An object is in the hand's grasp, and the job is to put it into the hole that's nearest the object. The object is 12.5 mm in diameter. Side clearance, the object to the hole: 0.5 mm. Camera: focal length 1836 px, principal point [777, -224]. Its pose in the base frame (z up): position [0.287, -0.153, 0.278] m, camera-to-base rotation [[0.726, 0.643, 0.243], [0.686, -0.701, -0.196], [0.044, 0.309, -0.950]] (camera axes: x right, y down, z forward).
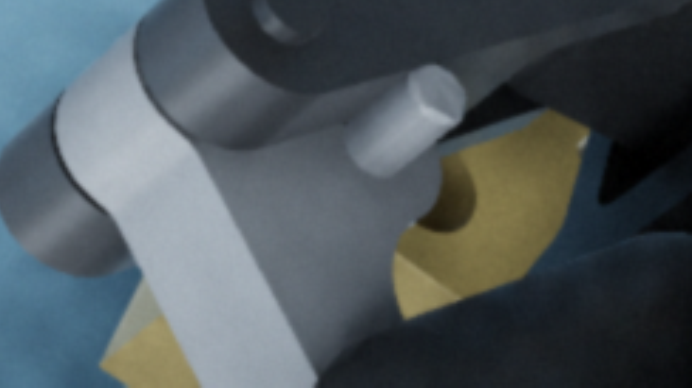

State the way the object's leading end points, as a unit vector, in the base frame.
[-0.04, -0.99, -0.17]
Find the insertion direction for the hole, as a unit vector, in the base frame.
[0.00, -0.93, -0.36]
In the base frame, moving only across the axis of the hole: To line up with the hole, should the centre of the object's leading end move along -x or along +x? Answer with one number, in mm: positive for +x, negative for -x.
-8.5
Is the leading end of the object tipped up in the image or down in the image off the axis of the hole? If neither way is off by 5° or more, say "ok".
ok
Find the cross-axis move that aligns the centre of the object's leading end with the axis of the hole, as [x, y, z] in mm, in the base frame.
[-8.5, 1.2, -3.2]
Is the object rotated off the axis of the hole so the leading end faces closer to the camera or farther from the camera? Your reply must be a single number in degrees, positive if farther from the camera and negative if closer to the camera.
-11
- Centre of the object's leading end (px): [591, 157]
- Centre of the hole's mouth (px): [434, 186]
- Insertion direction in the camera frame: [-0.66, 0.54, 0.52]
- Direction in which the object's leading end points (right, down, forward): [-0.71, 0.61, 0.34]
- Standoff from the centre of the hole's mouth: 25.9 mm
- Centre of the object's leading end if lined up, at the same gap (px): [548, 98]
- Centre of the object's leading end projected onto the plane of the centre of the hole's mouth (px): [474, 241]
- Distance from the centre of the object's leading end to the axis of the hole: 9.1 mm
